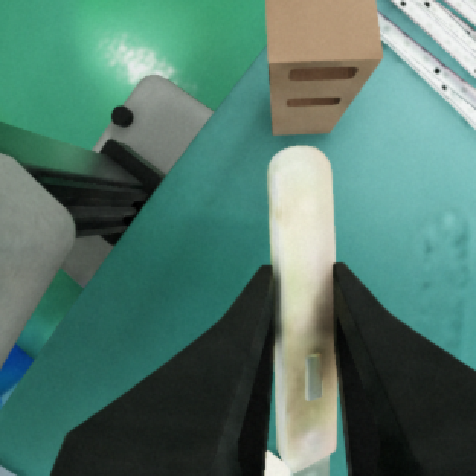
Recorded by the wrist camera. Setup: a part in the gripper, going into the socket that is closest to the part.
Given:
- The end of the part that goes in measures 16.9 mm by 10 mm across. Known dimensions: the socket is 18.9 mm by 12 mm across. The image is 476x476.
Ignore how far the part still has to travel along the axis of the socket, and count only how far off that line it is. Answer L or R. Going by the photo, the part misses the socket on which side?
L
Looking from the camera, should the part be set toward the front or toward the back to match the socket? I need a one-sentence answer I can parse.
It should be set toward the front.
